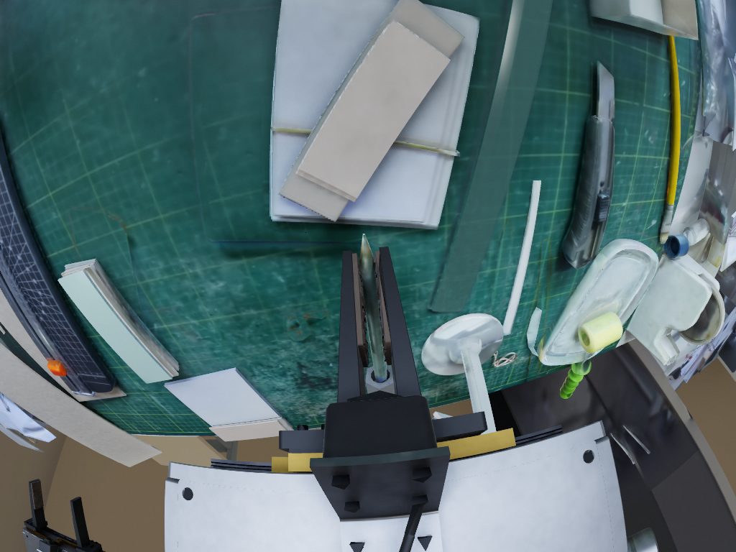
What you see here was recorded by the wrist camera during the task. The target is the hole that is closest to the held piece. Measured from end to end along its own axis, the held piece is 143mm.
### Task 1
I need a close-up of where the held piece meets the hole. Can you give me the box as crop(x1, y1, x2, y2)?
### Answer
crop(330, 330, 430, 430)
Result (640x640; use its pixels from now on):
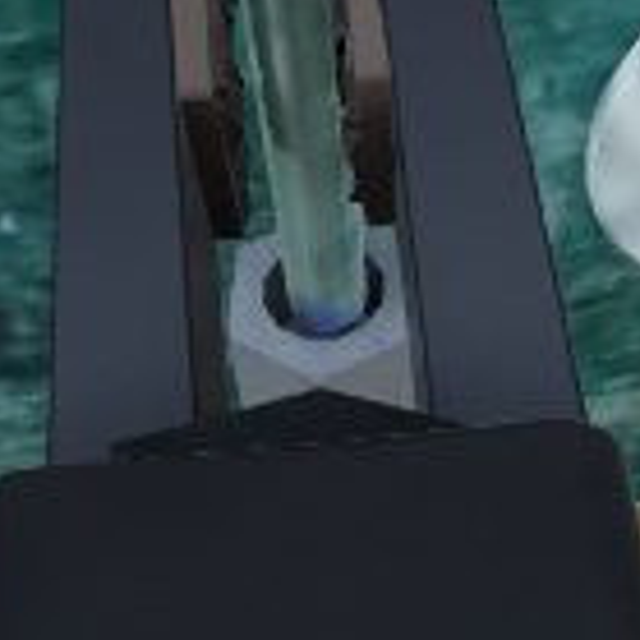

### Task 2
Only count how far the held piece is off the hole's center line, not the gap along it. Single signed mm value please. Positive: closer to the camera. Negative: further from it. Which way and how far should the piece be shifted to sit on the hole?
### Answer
-2

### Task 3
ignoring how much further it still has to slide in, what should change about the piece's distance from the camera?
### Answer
make it farther

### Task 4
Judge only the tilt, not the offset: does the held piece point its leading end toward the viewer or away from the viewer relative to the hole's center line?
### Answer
away

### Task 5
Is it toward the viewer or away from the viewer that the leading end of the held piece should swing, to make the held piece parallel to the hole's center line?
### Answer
toward

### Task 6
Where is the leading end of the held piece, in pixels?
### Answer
[328, 300]

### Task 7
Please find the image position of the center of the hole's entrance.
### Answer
[323, 289]

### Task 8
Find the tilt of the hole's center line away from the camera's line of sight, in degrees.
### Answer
35.4

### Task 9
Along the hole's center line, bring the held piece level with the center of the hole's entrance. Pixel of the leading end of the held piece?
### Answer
[328, 305]
